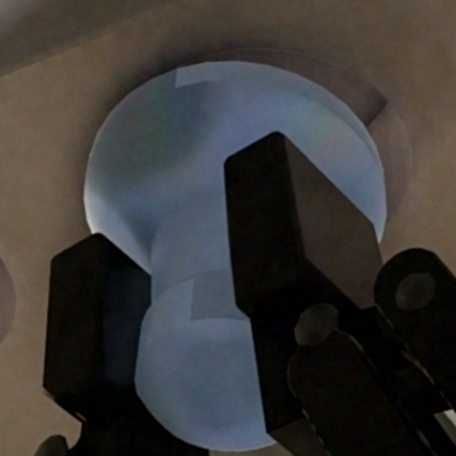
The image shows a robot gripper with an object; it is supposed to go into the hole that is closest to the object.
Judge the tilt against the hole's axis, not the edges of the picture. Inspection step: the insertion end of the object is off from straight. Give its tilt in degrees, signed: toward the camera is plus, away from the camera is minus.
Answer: -7°
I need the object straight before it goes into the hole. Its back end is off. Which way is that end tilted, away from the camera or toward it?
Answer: Toward the camera.
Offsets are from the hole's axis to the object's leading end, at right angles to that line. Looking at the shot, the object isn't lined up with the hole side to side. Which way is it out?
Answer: Left
